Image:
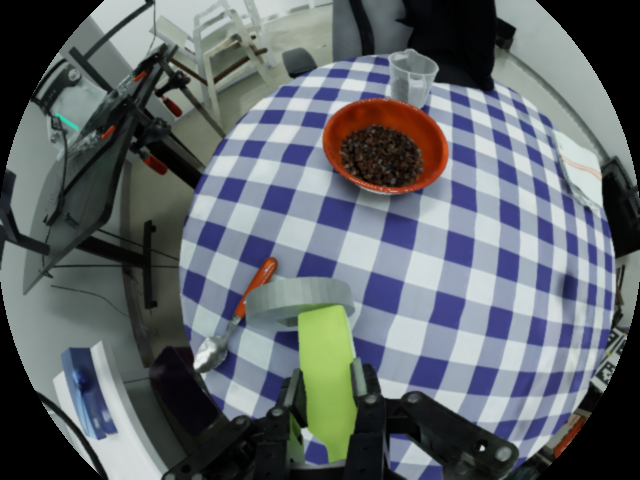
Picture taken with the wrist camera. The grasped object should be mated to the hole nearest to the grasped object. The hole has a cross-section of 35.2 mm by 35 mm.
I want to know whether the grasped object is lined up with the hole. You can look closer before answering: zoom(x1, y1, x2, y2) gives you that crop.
zoom(120, 180, 420, 480)
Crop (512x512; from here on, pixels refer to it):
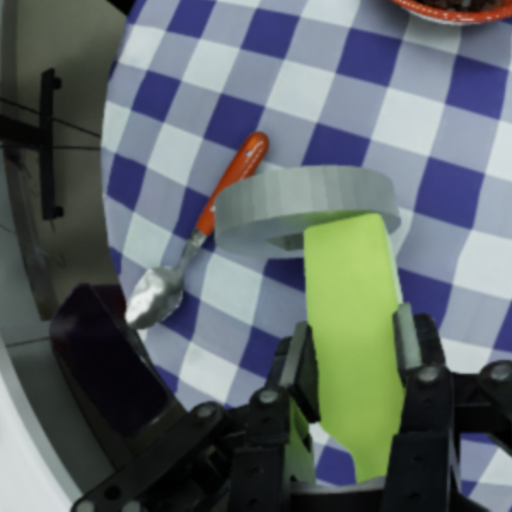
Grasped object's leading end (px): [349, 235]
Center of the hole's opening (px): [309, 240]
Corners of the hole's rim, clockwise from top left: [261, 239], [336, 226], [351, 240], [287, 251]
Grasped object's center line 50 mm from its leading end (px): [363, 345]
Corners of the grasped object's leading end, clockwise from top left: [302, 225], [378, 209], [391, 242], [325, 256]
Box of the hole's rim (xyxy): [261, 226, 351, 251]
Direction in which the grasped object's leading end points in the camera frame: [-0.09, -0.66, 0.75]
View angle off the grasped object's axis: 62 deg
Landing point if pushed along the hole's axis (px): [348, 226]
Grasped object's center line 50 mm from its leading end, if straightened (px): [368, 346]
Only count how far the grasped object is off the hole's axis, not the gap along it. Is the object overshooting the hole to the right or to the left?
right
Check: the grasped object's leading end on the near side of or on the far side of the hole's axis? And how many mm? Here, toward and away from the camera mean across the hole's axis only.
Unclear from this view: probably between 23.0 mm to the near side and 8.0 mm to the near side. I'd look again from closer, or from another side.
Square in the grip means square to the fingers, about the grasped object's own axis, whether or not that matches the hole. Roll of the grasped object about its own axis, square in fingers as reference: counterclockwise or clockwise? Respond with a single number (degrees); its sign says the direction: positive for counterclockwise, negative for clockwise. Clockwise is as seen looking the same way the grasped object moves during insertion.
2
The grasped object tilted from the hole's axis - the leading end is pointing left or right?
Right
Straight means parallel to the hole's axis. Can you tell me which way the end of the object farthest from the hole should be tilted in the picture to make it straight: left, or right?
Right
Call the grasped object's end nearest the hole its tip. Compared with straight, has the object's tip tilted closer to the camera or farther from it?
Farther from the camera.
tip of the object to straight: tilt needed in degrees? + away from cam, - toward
-15°
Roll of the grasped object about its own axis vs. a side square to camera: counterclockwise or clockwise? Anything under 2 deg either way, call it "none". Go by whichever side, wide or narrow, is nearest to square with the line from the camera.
Counterclockwise
